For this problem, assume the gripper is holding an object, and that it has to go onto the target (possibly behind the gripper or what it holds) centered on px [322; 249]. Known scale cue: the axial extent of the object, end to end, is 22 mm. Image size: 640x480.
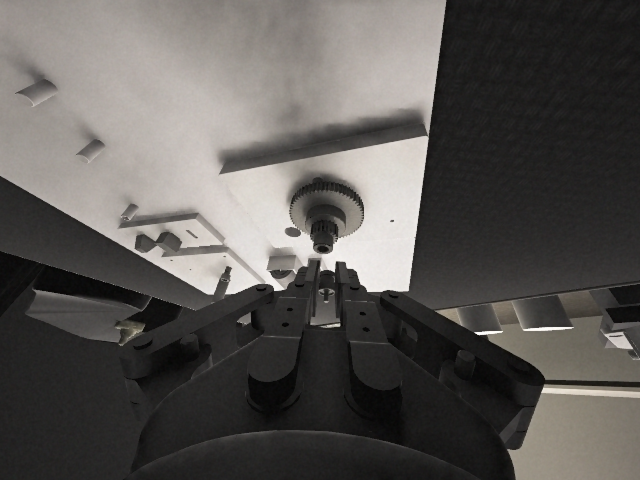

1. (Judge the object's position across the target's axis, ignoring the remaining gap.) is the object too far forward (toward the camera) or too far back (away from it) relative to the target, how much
too far back, 9.2 mm
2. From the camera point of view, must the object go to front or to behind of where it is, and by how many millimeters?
To front, 9.2 mm
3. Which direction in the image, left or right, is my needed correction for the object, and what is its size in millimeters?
Left, 5.1 mm
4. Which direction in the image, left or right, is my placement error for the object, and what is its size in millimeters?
Right, 5.1 mm
